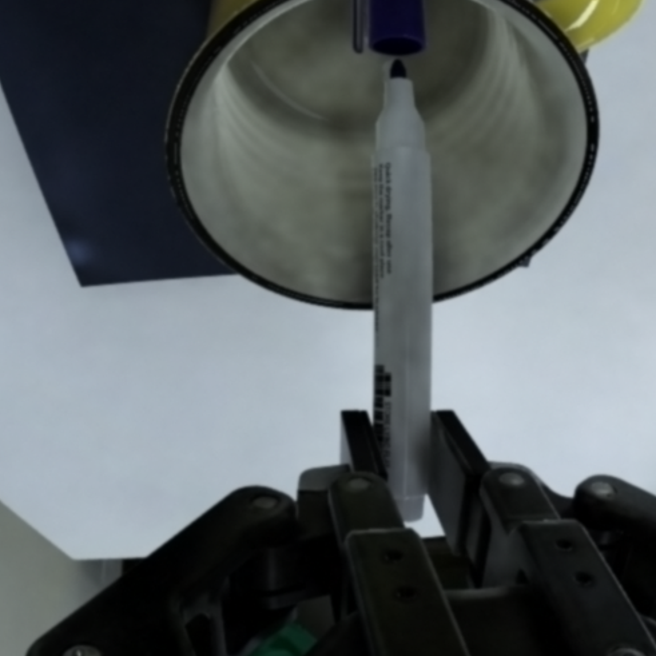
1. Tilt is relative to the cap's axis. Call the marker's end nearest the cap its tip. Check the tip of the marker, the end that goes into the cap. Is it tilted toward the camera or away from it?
Away from it
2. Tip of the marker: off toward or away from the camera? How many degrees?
Away, 5°
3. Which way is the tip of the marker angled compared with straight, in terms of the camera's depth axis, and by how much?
Away from the camera, 5°
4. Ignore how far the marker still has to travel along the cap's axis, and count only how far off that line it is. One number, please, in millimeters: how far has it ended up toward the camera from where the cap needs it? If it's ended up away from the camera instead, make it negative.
-2 mm
